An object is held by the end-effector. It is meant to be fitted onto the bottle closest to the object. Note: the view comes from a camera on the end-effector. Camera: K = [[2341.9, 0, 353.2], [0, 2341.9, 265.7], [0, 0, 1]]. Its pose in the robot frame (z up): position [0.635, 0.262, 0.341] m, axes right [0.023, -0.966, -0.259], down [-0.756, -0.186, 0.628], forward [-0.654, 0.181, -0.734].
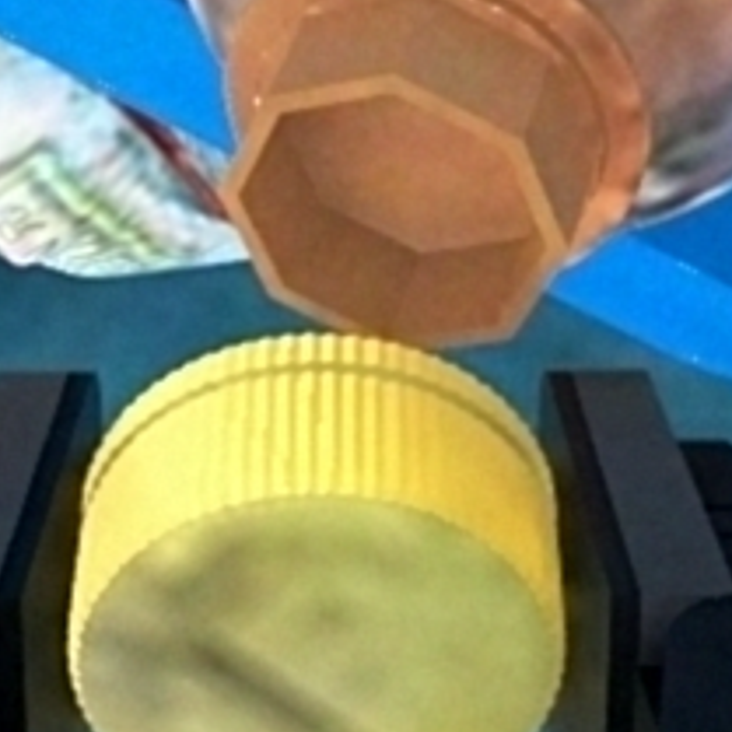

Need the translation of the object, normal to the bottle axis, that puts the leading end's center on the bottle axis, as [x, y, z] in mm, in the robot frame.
[6.8, 1.4, 0.0]
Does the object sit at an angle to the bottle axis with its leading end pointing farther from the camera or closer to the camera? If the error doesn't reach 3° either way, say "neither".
Farther
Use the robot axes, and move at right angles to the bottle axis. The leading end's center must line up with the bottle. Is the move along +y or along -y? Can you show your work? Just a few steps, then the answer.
Move right ≈ -3.0 mm, along [-0.24, -0.97, 0.00]
Move farther from the camera ≈ -6.3 mm, along [-0.97, 0.24, 0.00]
y: -3.0 × -0.97 + -6.3 × 0.24 = 1.4 mm
Answer: +y
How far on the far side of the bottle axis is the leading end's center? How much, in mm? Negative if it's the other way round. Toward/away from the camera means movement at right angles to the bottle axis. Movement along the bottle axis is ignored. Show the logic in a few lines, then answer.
Leading end at (319, 521), bottle at (389, 222)
Gap along the axis ≈ 22.3 mm
Pushed straight on, it lands at (404, 299)
Its miss has a component of 66.2 px farther from the camera
Scale that way ≈ 10.52 px/mm
Offset = 66.2 / 10.52 = 6.3 mm
Answer: 6.3
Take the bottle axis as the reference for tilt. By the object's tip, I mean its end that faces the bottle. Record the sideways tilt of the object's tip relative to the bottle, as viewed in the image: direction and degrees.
Left, 14°
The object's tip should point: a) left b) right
b
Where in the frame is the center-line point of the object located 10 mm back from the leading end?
(320, 630)
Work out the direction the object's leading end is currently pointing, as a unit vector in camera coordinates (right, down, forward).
[-0.01, -0.58, 0.82]
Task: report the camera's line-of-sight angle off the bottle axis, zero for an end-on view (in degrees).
41
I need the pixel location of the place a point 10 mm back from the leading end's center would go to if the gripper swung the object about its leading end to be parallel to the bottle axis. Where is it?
(275, 637)
